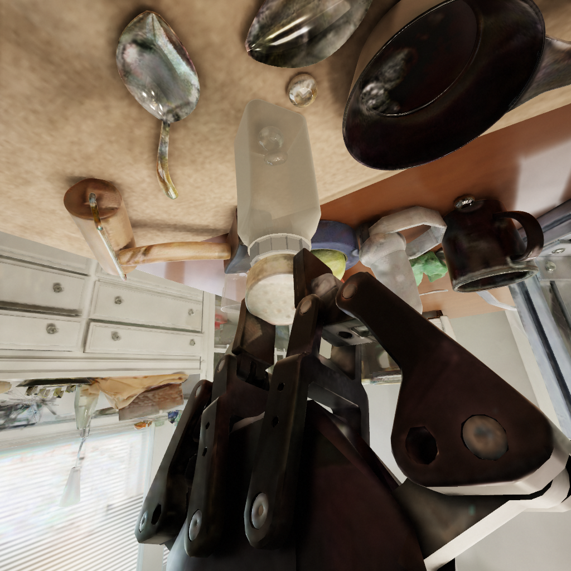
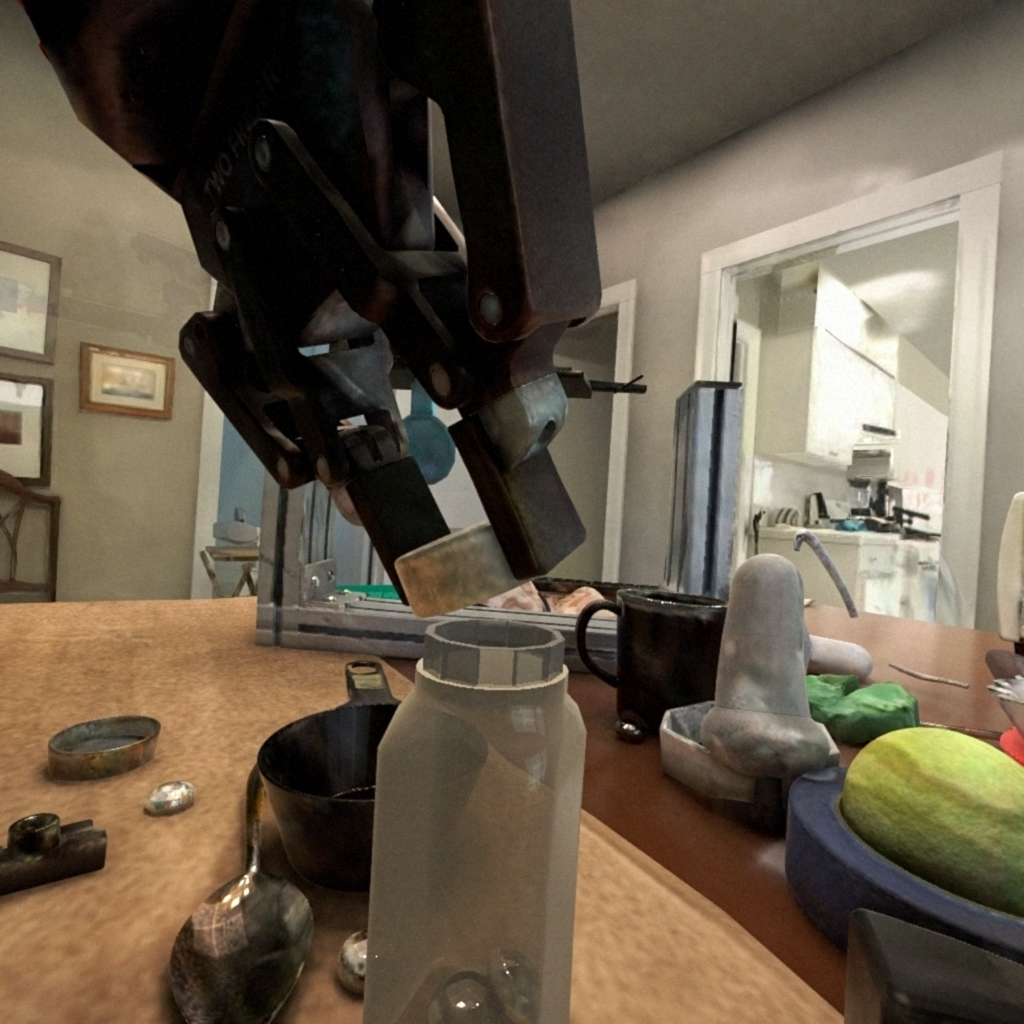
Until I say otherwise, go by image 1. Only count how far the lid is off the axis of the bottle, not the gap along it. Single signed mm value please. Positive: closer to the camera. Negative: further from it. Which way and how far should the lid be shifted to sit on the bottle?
-1.5
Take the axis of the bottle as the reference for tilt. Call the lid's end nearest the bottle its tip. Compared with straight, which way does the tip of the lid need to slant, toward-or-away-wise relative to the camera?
Toward the camera
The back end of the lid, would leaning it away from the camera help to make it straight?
Yes
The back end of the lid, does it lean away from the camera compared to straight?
No
